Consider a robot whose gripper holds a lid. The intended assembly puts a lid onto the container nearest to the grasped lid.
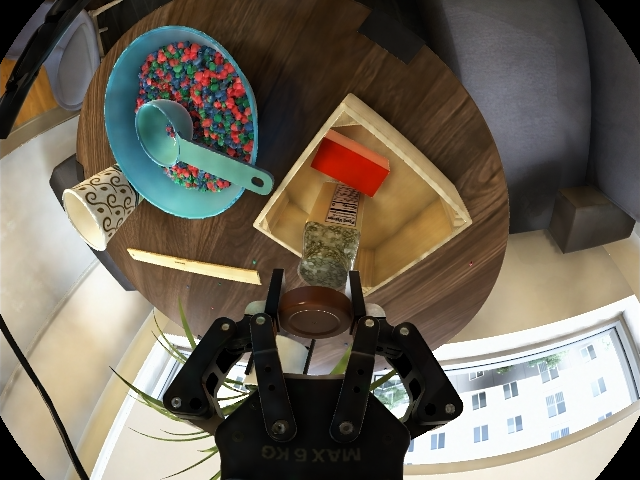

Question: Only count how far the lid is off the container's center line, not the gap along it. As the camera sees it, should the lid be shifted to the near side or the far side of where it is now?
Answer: the far side
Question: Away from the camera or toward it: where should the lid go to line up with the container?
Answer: Away from it
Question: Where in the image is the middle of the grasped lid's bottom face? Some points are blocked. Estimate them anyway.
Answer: [315, 307]
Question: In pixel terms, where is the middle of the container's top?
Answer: [322, 275]
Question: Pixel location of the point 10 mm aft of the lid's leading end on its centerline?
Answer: [314, 321]
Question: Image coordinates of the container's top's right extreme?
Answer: [348, 281]
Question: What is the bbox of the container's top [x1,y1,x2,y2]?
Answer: [297, 256, 349, 292]
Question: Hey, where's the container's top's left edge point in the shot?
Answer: [296, 268]
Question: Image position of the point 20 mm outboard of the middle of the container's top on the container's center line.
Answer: [316, 298]
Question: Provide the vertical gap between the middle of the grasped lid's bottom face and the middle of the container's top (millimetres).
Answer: 29 mm
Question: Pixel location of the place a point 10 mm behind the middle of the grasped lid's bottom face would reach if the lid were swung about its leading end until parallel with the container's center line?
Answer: [311, 320]
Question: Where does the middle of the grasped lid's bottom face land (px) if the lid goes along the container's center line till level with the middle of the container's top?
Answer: [323, 273]
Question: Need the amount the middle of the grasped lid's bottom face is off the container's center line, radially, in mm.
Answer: 2 mm
